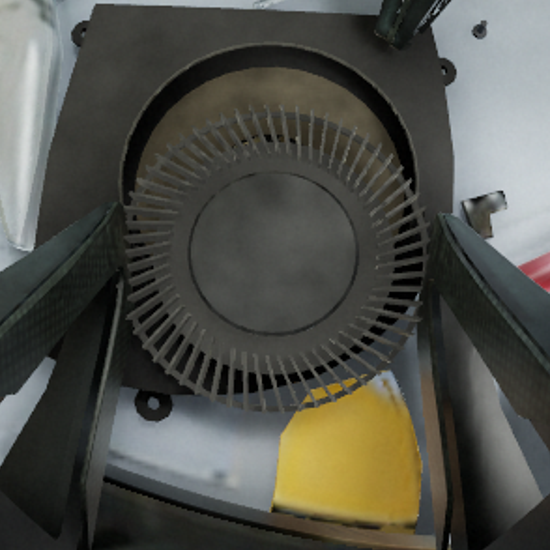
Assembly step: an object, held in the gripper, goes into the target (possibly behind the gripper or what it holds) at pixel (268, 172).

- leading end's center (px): [273, 255]
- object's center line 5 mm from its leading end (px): [273, 251]
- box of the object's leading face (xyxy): [120, 113, 428, 411]
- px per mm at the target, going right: 4.9
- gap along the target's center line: 2.7 mm
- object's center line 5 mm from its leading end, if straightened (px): [273, 251]
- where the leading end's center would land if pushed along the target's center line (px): [273, 258]
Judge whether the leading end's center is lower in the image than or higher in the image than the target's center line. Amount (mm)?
17.6 mm lower
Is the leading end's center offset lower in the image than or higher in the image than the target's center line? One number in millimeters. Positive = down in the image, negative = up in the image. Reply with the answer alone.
17.6
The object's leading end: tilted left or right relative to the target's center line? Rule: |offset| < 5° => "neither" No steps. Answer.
neither
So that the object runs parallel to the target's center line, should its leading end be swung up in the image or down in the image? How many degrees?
0°
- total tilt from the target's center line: 0°
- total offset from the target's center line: 17.7 mm
